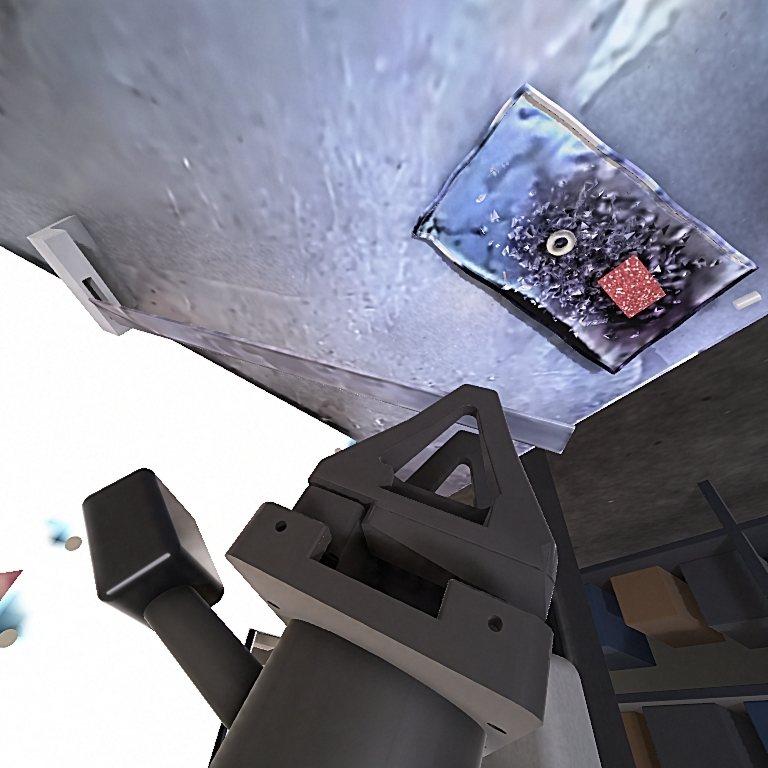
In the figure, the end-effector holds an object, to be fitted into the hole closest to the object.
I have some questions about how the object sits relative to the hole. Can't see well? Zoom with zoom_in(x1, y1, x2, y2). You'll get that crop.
zoom_in(40, 200, 210, 370)
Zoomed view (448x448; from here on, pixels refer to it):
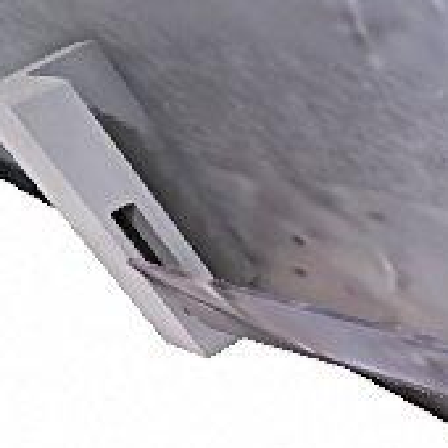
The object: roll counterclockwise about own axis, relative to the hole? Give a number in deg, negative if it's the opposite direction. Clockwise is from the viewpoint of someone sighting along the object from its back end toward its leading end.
15.5
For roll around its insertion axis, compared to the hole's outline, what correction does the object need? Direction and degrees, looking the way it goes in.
Clockwise 15.5°
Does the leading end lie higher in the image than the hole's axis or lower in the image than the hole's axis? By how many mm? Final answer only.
8 mm lower
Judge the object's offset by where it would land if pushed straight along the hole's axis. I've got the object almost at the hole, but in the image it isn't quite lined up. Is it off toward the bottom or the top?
bottom
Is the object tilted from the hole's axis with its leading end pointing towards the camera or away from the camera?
towards
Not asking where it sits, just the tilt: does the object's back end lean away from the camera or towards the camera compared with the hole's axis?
away
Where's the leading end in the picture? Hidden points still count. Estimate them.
(171, 294)
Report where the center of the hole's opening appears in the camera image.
(162, 261)
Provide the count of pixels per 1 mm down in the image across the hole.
3.7
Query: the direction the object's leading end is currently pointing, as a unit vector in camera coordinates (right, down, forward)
[-0.90, -0.24, 0.37]
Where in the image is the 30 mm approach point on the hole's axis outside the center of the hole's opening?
(214, 276)
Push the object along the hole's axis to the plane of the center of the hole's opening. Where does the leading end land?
(154, 289)
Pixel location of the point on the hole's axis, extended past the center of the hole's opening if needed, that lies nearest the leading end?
(179, 266)
